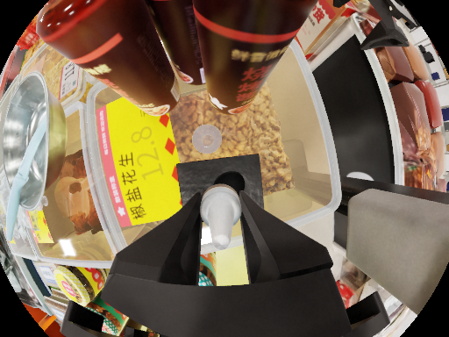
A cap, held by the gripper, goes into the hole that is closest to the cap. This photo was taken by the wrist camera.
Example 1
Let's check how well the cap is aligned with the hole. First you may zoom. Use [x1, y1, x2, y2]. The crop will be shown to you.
[160, 150, 270, 260]
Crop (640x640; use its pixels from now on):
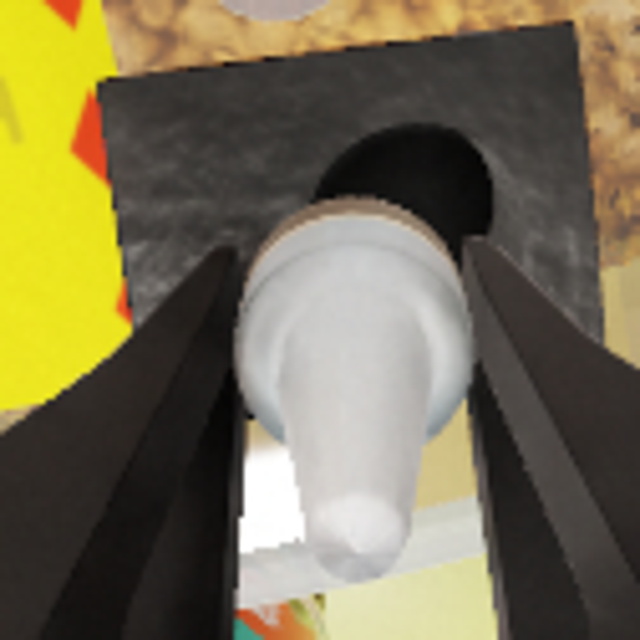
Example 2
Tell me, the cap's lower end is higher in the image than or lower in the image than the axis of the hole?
Lower
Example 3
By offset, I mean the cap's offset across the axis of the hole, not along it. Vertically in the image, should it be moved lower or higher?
Higher
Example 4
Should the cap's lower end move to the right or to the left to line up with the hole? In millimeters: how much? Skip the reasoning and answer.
8.5 mm right
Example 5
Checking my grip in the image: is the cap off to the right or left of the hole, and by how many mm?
Left, 8.5 mm
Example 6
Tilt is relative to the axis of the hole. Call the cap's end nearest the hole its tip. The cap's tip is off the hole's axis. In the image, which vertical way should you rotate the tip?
Down
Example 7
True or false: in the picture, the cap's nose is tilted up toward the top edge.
True
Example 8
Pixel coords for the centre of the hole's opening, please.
(417, 234)
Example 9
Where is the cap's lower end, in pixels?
(353, 301)
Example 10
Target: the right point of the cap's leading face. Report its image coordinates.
(460, 300)
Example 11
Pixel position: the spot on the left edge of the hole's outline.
(305, 235)
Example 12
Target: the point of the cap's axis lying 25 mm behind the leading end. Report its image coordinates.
(355, 377)
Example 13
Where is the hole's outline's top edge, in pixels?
(417, 123)
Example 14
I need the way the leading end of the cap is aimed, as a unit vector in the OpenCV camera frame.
[-0.03, -0.12, 0.99]
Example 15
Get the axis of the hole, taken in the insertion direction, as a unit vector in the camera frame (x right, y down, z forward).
[-0.04, -0.05, 1.00]
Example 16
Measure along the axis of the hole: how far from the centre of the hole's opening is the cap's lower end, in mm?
Unclear from nearly end-on: probably 0 to 14 mm. A side view would help.
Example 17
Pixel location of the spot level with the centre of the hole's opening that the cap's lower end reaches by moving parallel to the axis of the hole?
(352, 295)
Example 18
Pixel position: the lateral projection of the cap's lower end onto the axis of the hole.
(419, 239)
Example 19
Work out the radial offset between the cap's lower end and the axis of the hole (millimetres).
11.7
